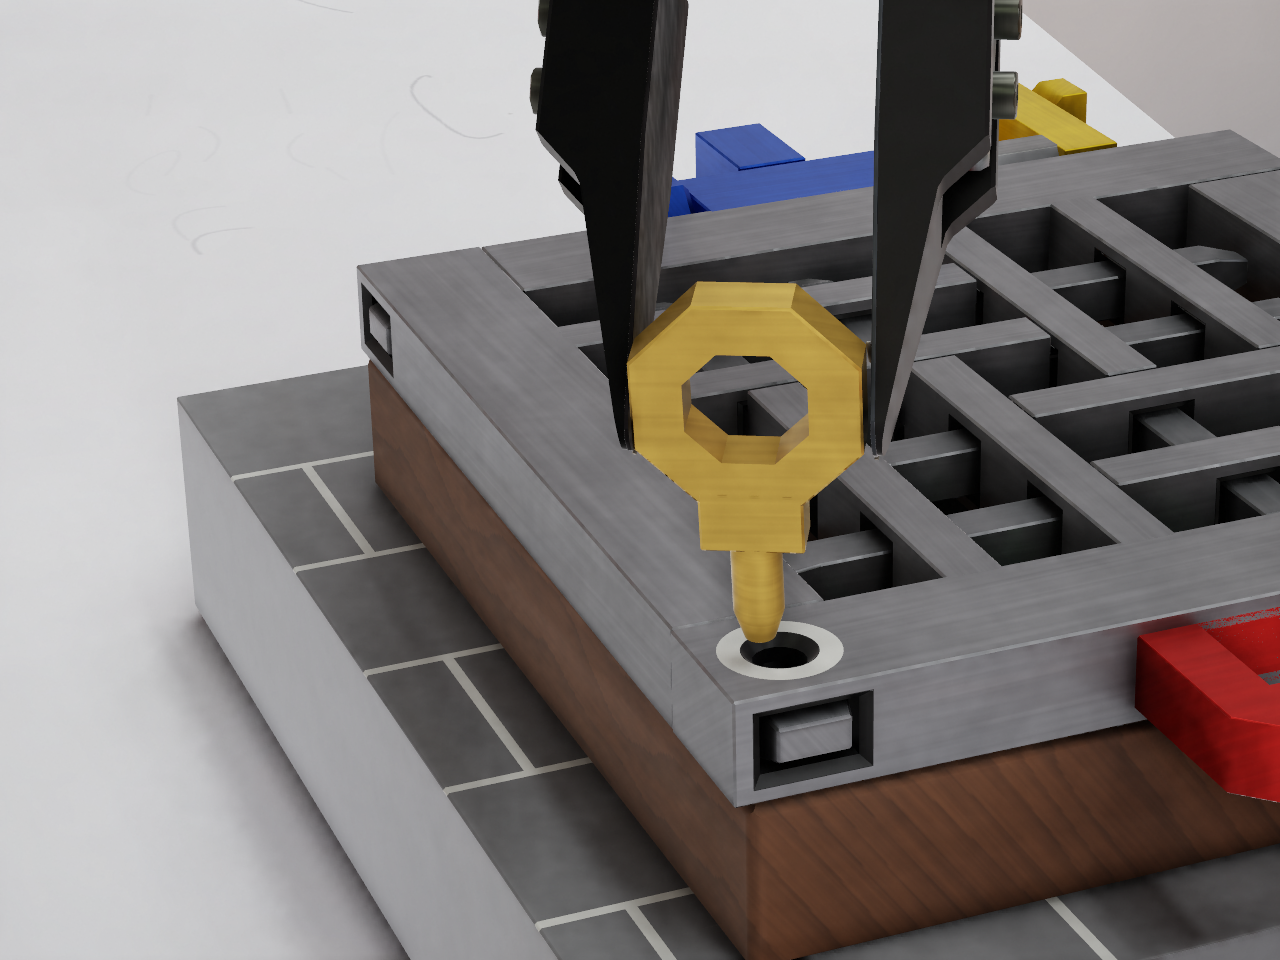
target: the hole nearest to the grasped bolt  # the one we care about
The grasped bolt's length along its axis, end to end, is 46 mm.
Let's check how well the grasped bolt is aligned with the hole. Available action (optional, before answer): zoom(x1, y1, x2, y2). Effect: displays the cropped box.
zoom(520, 280, 960, 720)
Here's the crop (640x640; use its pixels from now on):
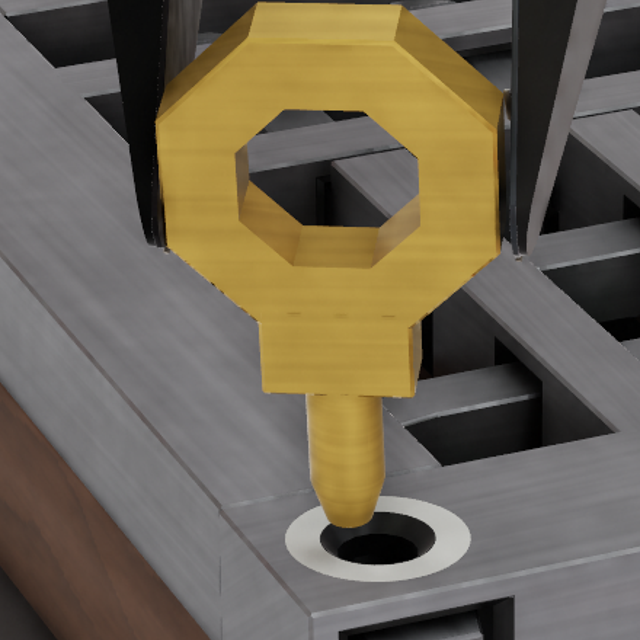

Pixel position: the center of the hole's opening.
(377, 538)

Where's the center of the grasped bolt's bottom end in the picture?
(349, 517)

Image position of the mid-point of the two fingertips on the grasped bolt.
(331, 257)

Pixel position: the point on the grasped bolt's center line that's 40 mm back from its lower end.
(328, 84)

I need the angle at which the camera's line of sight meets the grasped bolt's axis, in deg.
55°

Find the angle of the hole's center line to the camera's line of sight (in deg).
62°

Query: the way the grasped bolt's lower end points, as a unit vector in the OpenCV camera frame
[0.06, 0.84, 0.53]

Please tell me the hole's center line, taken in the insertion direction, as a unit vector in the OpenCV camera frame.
[0.02, 0.91, 0.42]

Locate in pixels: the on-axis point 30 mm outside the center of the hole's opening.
(375, 198)

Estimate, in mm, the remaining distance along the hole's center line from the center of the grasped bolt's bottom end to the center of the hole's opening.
3.3 mm

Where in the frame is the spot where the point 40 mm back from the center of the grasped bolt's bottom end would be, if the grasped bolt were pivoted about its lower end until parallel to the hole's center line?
(345, 53)

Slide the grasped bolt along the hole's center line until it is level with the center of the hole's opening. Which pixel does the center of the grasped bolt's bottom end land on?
(350, 553)

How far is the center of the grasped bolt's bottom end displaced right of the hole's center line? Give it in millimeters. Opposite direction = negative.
-2.2

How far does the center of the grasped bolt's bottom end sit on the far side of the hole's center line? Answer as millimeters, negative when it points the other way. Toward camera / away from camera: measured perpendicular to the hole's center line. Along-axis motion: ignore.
-2.6

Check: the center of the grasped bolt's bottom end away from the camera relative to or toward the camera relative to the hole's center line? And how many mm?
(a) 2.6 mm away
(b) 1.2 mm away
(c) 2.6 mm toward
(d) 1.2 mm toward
c

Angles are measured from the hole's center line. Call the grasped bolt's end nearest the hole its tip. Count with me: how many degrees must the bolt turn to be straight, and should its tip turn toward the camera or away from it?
8 degrees, toward the camera.

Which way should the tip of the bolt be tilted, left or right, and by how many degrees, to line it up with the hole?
Left, 2 degrees

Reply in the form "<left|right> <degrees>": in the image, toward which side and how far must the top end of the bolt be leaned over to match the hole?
right 2

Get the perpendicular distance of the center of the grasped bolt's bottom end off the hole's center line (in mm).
3.5 mm
